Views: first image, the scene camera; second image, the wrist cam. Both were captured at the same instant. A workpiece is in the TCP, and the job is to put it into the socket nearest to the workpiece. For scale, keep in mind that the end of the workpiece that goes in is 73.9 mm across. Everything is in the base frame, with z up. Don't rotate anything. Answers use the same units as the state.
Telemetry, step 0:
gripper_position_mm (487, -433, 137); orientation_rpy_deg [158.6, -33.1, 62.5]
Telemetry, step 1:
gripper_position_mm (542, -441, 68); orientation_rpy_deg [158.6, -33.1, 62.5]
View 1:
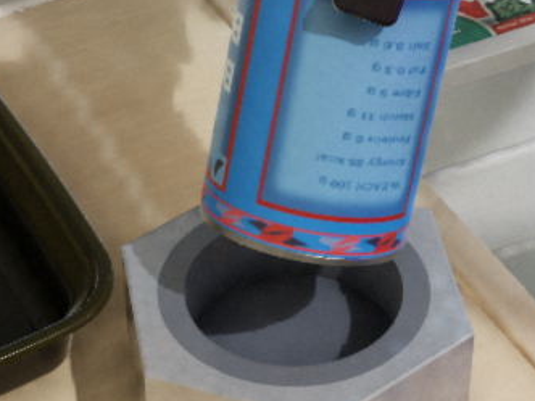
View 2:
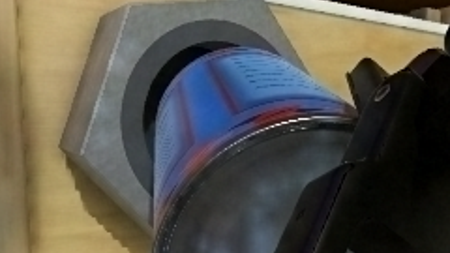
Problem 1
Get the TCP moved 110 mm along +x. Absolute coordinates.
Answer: (652, -441, 68)
